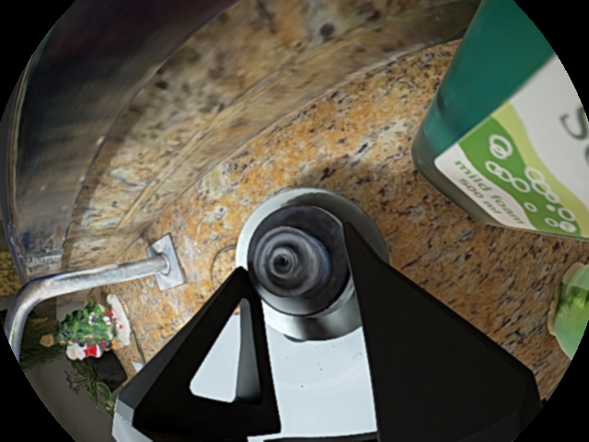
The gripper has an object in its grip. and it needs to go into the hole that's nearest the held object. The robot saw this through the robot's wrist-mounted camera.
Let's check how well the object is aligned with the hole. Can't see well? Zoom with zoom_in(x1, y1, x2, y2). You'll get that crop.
zoom_in(190, 150, 420, 380)
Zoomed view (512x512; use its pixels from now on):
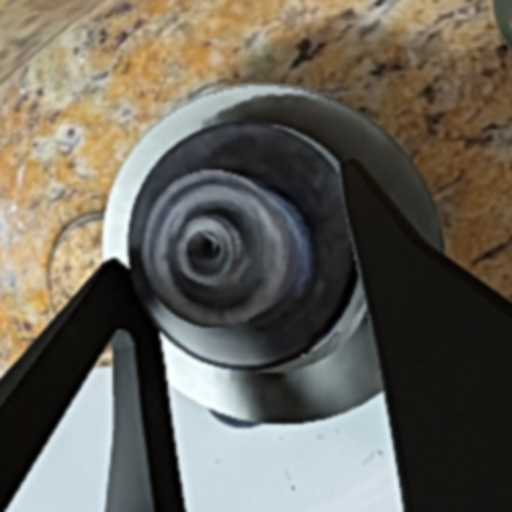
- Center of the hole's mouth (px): (256, 269)
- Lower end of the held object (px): (244, 245)
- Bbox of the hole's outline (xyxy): [153, 154, 373, 372]
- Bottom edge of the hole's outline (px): (255, 371)
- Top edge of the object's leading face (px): (252, 123)
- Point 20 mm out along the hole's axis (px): (226, 298)
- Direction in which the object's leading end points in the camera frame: [0.38, 0.13, 0.92]
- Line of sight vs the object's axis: 21°
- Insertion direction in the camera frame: [0.32, -0.04, 0.95]
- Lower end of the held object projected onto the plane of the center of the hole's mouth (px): (255, 238)
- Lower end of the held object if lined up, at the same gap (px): (246, 279)
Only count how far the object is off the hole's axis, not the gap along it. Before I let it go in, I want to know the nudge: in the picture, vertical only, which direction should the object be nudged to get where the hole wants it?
Down
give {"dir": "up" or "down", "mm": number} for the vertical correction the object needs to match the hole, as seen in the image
{"dir": "down", "mm": 7}
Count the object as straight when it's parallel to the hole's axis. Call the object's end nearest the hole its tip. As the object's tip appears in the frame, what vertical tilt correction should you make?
Tip tilted up
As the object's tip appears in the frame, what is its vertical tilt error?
Tip tilted down
